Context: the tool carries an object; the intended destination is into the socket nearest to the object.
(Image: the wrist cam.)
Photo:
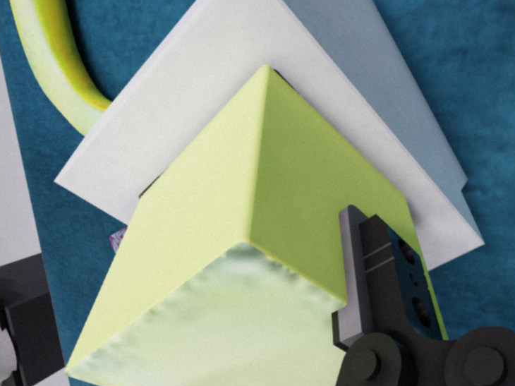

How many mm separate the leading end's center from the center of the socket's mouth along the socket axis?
0.5 mm

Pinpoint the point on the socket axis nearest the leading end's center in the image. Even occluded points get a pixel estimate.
(272, 203)

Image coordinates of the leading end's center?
(273, 196)

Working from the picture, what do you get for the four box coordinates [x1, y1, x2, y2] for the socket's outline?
[135, 66, 406, 285]

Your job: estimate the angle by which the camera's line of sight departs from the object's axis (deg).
40 deg

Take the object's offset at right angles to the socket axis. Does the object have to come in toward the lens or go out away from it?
out

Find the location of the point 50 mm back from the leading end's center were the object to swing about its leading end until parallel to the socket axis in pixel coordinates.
(265, 309)

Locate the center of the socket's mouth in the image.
(272, 202)

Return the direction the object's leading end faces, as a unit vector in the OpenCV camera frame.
[0.00, -0.72, 0.70]

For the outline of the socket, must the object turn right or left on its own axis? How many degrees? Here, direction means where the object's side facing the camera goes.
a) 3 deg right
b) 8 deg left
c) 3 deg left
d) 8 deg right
a

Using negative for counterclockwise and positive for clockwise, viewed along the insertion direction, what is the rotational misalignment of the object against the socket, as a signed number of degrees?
-3°
